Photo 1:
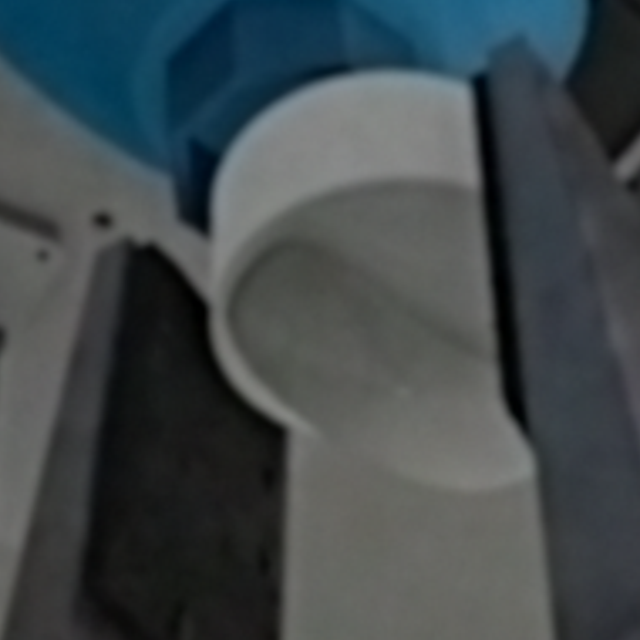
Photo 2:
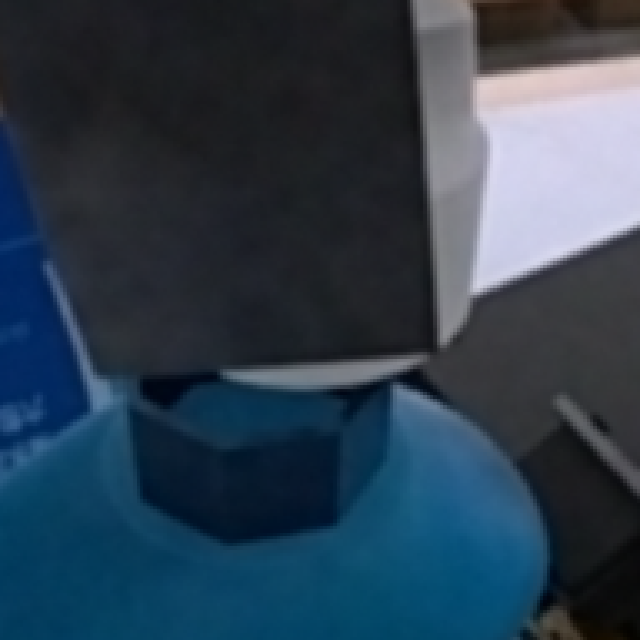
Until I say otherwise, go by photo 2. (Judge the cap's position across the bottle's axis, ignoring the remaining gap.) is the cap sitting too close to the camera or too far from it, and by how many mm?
too far from the camera, 5 mm
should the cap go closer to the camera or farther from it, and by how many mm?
closer to the camera, 5 mm
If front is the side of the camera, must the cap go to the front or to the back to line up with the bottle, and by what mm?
To the front, 5 mm.
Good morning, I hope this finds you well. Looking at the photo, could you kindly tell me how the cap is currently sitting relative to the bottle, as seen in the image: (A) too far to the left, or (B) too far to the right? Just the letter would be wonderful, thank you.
B
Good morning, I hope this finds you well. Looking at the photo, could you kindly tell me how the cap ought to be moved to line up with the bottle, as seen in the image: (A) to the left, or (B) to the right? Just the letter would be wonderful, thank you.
A
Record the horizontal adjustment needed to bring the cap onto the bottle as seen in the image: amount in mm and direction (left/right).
5 mm left
